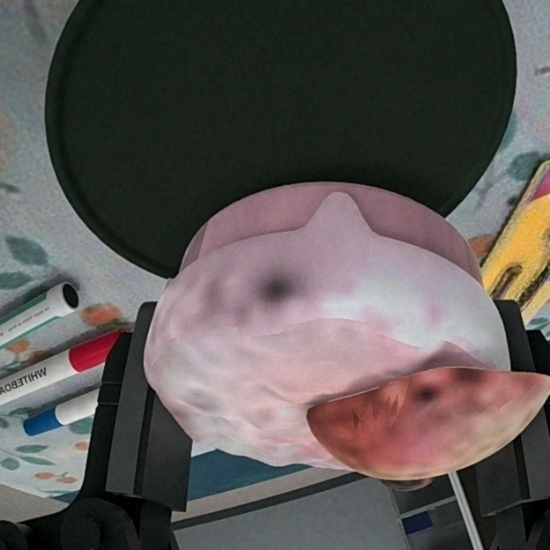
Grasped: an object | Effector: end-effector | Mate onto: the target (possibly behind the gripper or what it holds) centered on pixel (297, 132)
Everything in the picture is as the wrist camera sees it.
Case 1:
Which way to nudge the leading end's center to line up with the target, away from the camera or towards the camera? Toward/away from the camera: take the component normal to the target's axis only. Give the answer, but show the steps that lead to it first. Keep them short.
Leading end at (331, 292), target at (297, 132)
Gap along the axis ≈ 10.9 mm
Pushed straight on, it lands at (318, 254)
Its miss has a component of 121.6 px away from the camera
Scale that way ≈ 3.73 px/mm
Offset = 121.6 / 3.73 = 32.6 mm
So: Towards
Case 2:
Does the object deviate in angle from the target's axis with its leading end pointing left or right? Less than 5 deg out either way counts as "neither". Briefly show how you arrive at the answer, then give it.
Leading end at (331, 292)
30 mm back along its center line: (323, 429)
If it were straight, that would be at (373, 423)
The difference has a component of 49.0 px left
At about 5.64 px/mm, that's 49.0 / 5.64 = 8.7 mm
Its rear end leans asin(8.7 / 30) = 17° that way, so its leading end points right
So: Right
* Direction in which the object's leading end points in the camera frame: [0.05, -0.86, 0.51]
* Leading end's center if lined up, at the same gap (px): (311, 168)
